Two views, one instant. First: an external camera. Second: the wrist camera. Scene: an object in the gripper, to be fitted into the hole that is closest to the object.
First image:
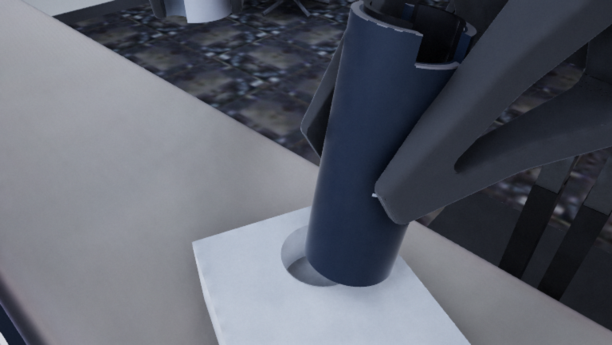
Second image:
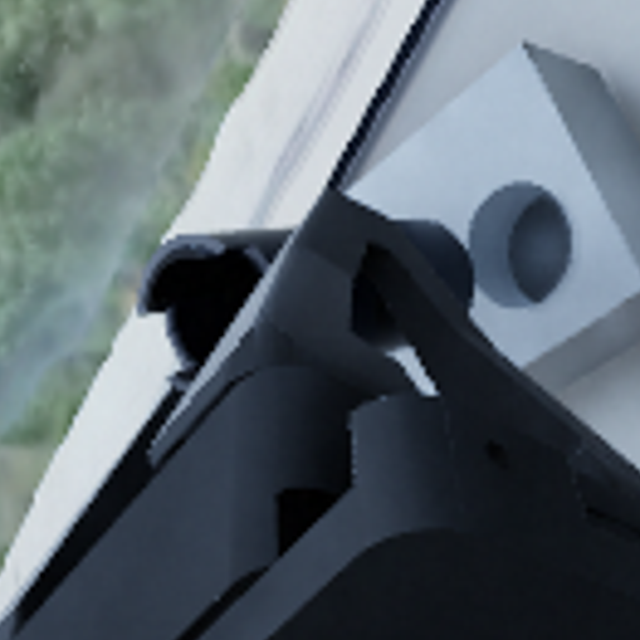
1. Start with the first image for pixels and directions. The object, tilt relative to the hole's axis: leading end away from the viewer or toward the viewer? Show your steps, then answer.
If it were straight, the object would be seen about 41° from end-on
It's seen about 48° from end-on
Its rear end leans 48 - 41 = 7° away from the viewer, so its leading end points toward the viewer
So: Toward
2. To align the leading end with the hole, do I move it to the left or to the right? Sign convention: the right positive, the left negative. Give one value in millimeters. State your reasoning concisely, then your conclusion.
Leading end at [348, 254], hole at [321, 252]
Gap along the axis ≈ 13.9 mm
Pushed straight in, it lands at [345, 287]
Its miss has a component of 25.7 px to the right
Scale that way ≈ 3.46 px/mm
Offset = 25.7 / 3.46 = 7.4 mm
So: -7.4
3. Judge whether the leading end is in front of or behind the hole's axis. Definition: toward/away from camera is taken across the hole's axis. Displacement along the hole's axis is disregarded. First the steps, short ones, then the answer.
The first image: leading end at [348, 254], hole at [321, 252]
The second image: leading end at [423, 280], hole at [517, 245]
Let g be the gap along the axis, d the offset away from the first image's camera, and s the offset to the right in the first image
s ≈ 7.4 mm
In the first image it looks 0.0 mm out along the axis: 0.66 g + 0.75 d - 0.03 s = 0.0
In the second image it looks 16.8 mm out along the axis: 0.57 g - 0.81 d - 0.11 s = 16.8
Solving: g = 13.9 mm, d = -12.0 mm
So: In front
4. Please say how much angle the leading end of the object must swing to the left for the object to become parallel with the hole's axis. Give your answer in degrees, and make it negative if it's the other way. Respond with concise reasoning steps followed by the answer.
Leading end at [348, 254]
50 mm back along its center line: [398, 70]
If it were straight, that would be at [366, 78]
The difference has a component of 33.4 px to the right
At about 5.18 px/mm, that's 33.4 / 5.18 = 6.4 mm
Its rear end leans asin(6.4 / 50) = 7° that way, so its leading end points to the left
So: -7
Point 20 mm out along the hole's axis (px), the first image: [324, 203]
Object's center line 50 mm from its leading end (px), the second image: [244, 307]
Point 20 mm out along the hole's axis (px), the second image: [454, 237]
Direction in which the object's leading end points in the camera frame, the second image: [0.54, -0.06, 0.84]
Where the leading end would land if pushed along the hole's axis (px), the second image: [467, 283]
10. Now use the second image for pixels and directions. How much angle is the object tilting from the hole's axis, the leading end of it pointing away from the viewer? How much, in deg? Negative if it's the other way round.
7
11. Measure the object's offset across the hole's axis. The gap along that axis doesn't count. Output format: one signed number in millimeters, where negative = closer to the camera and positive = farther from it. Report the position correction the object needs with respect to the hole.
-11.1
